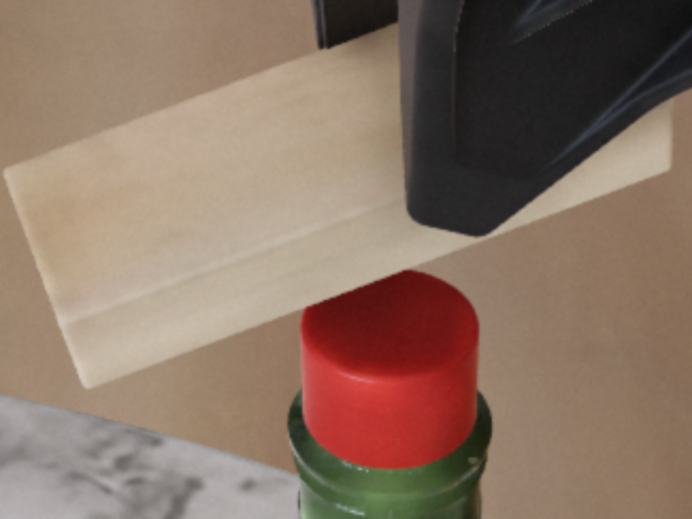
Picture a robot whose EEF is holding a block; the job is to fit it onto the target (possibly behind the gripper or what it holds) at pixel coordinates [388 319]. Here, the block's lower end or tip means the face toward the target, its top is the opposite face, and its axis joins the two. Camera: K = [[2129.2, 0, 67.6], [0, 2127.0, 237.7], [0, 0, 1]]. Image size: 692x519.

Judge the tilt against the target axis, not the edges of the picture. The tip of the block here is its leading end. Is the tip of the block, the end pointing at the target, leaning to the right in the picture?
Yes
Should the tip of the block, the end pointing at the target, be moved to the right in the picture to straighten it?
No
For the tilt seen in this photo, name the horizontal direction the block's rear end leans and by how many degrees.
Left, 5°
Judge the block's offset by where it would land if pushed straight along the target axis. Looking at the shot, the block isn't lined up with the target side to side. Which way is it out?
Left
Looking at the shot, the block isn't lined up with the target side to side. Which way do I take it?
Right
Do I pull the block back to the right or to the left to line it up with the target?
right
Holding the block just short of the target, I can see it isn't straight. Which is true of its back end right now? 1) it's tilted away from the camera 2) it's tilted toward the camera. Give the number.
2
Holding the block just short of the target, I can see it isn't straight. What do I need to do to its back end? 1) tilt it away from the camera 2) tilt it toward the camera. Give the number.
1
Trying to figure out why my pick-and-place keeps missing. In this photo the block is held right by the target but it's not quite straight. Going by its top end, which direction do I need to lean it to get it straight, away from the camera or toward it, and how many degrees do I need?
Away from the camera, 16°
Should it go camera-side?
No.
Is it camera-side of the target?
Yes.
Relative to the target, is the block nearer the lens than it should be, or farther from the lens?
Nearer
